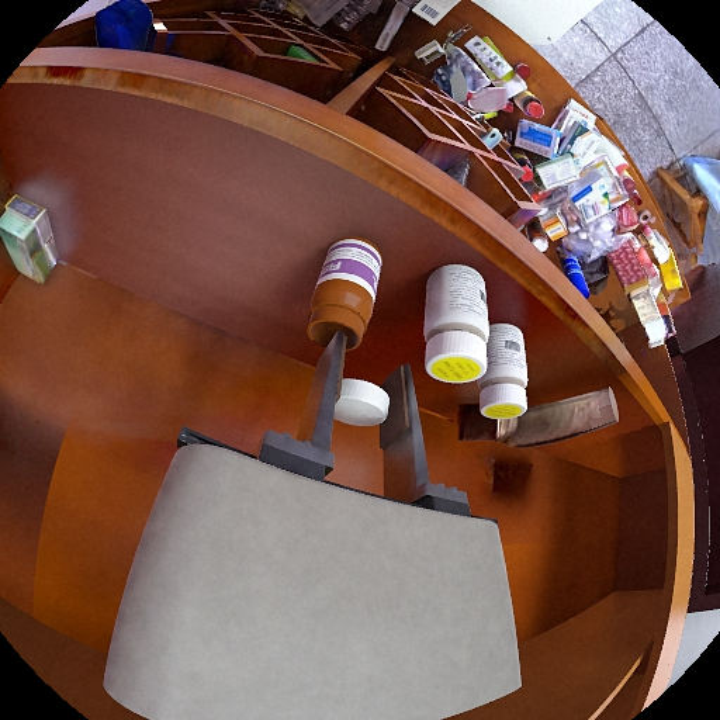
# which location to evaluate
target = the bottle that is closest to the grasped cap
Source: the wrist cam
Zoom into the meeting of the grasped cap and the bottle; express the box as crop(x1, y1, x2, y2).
crop(280, 250, 460, 430)
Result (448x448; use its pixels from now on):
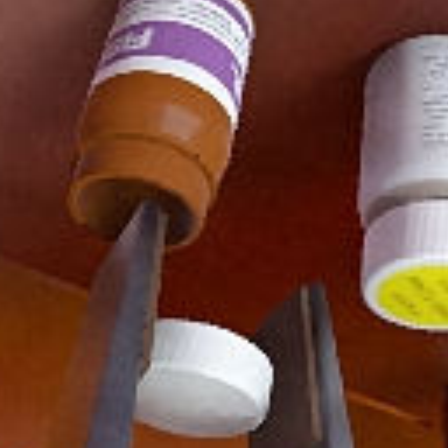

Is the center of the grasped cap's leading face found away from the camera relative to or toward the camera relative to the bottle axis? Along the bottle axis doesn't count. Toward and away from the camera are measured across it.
Away

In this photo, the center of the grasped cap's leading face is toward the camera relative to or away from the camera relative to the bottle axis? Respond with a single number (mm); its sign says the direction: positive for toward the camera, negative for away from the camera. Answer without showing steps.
-17.0

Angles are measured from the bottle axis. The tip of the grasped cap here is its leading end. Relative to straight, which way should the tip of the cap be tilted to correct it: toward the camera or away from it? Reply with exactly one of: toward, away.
toward

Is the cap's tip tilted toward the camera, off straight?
No.

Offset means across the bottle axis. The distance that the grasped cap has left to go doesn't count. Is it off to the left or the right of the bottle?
right

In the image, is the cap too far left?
No

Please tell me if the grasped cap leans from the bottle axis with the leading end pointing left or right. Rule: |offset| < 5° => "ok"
ok

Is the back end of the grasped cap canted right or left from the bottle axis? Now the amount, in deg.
1° left
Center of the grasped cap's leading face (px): (192, 363)
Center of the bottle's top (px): (134, 214)
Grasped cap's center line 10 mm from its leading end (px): (184, 402)
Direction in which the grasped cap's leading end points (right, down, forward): [0.18, -0.81, 0.56]
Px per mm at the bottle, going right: 4.4
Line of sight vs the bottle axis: 58°
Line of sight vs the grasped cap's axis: 62°
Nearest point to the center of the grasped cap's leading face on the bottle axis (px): (108, 313)
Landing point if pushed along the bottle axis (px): (210, 269)
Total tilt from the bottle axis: 6°
